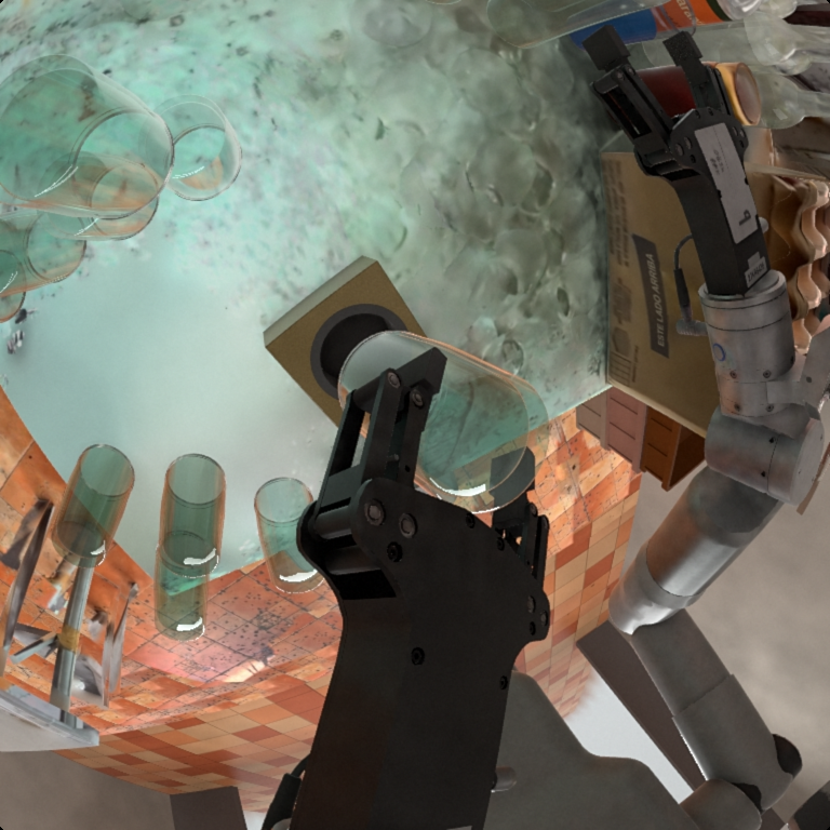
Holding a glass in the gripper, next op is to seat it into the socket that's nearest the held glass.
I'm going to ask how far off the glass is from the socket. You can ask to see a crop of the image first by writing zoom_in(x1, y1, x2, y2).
zoom_in(230, 230, 610, 610)
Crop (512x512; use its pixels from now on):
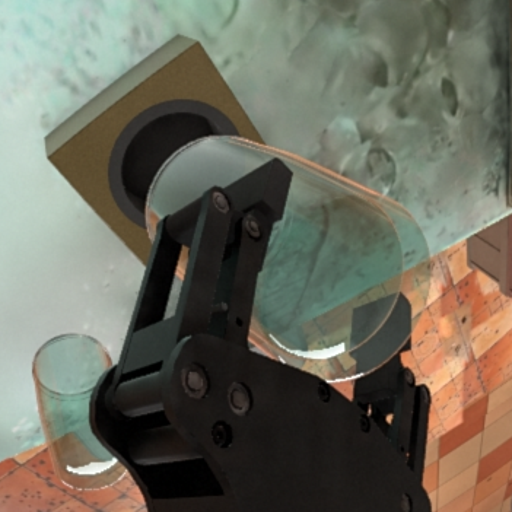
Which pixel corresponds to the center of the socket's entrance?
x=178, y=169
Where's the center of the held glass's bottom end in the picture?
x=218, y=210
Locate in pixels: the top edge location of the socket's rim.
x=175, y=112
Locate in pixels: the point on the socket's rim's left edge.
x=121, y=177
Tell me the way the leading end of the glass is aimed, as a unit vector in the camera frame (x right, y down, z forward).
[-0.37, -0.26, 0.89]
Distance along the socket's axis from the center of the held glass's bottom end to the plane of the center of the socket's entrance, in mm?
100.4 mm
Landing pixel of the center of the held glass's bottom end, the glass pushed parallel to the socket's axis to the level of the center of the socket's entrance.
x=163, y=146
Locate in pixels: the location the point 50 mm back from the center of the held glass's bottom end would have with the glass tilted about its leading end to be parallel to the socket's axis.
x=264, y=263
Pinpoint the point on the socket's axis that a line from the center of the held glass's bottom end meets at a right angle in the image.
x=237, y=239
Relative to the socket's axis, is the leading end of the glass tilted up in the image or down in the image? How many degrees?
Down, 11°
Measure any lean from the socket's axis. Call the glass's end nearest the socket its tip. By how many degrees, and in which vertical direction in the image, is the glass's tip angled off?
11° down
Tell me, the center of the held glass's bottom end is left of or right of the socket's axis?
Left
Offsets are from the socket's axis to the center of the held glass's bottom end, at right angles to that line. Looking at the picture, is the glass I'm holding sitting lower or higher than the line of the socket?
higher
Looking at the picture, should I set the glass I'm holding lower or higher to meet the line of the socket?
lower
